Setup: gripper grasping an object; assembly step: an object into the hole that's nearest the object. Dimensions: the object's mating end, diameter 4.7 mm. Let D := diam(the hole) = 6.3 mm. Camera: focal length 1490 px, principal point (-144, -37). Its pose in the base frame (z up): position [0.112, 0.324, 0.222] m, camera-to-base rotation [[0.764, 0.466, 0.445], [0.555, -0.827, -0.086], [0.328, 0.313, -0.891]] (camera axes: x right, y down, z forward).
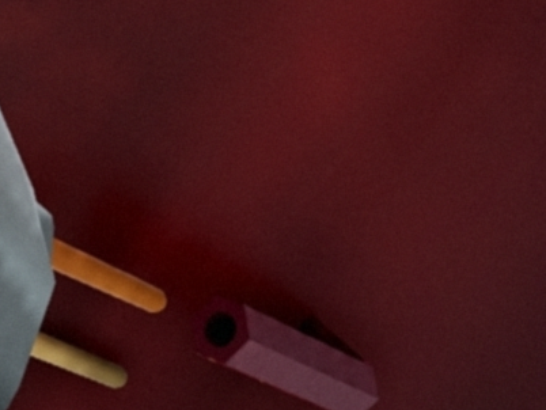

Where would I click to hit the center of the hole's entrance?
(220, 329)

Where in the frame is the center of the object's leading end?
(159, 302)

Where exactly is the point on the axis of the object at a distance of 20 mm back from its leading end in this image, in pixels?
(86, 268)

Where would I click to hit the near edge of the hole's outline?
(234, 336)

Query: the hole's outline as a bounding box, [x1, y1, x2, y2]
[204, 311, 236, 347]

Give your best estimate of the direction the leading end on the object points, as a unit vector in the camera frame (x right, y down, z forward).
[0.73, 0.41, 0.55]

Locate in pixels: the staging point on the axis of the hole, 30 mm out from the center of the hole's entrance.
(123, 284)

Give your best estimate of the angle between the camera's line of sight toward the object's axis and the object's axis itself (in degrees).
41 degrees

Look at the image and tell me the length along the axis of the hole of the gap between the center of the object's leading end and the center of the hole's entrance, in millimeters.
10 mm

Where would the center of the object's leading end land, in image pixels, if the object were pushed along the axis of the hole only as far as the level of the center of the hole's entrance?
(191, 316)

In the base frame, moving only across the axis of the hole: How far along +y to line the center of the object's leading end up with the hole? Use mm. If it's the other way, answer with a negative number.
2

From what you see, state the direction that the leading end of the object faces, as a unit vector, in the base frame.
[0.99, 0.02, -0.12]

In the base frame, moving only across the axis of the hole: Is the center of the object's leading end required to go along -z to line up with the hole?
no

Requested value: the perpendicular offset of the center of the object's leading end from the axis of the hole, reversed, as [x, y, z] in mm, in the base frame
[1.2, 1.9, 6.2]

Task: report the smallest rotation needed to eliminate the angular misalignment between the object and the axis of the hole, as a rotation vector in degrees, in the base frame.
[0, 5, -1]

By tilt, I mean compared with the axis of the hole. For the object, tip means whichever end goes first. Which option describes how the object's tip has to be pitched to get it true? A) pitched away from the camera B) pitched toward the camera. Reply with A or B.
A

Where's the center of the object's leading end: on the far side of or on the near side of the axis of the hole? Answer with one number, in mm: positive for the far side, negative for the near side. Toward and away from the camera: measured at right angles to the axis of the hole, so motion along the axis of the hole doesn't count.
7

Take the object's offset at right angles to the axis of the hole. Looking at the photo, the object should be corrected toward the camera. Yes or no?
Yes
